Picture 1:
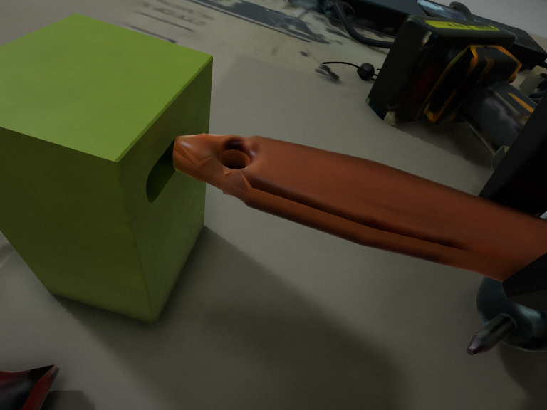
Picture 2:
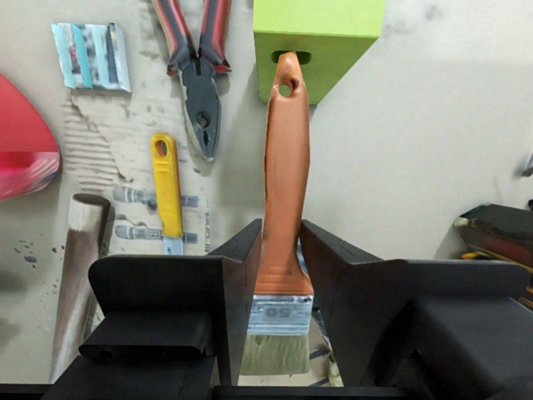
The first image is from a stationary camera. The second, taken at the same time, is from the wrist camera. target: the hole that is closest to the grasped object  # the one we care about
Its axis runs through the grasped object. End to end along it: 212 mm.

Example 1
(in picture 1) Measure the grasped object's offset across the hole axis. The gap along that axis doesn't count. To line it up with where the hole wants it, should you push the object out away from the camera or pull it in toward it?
Push out
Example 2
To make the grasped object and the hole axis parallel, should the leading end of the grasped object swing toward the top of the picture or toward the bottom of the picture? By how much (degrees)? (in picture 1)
Up, 0.4°
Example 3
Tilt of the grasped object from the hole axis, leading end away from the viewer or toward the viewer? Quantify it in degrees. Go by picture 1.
Away, 0.4°
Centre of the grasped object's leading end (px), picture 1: (172, 145)
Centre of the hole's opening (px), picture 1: (165, 168)
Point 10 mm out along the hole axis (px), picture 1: (197, 178)
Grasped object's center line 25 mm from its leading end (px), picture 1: (261, 172)
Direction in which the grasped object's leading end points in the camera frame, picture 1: [-0.96, -0.29, 0.00]
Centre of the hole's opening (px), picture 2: (291, 58)
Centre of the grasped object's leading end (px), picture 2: (290, 52)
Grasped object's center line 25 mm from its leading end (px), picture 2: (287, 106)
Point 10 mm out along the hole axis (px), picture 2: (289, 77)
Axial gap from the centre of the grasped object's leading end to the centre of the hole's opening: 3.4 mm
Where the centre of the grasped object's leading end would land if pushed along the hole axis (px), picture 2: (291, 44)
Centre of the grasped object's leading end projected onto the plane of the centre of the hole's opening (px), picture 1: (160, 141)
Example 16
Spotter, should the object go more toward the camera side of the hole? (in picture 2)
No
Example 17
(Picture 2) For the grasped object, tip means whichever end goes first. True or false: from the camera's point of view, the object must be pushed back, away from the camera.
True
